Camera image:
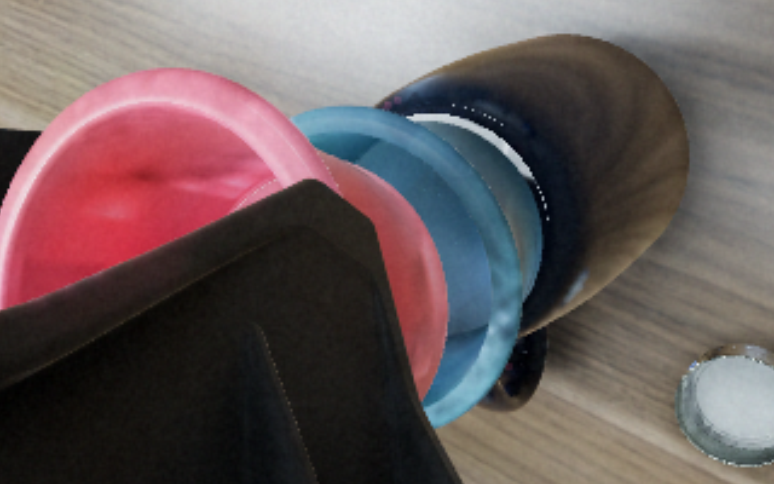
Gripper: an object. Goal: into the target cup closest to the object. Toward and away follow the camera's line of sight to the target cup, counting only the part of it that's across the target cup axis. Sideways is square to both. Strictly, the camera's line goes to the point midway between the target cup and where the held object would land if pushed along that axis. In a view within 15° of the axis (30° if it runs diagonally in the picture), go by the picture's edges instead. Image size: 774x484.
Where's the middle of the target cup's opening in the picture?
(349, 279)

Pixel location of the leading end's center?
(314, 306)

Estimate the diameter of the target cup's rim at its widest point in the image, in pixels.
295 px

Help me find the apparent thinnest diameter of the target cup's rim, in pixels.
249 px

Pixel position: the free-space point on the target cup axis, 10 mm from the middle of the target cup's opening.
(327, 291)

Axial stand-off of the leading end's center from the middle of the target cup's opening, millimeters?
38 mm

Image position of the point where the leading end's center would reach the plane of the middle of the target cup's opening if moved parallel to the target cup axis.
(405, 255)

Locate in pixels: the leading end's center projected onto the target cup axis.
(254, 332)

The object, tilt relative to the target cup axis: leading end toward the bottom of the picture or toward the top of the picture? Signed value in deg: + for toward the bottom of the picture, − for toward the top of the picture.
+13

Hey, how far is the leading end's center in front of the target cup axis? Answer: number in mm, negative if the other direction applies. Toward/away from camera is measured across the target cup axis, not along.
+15

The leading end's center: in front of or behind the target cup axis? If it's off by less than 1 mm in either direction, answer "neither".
in front
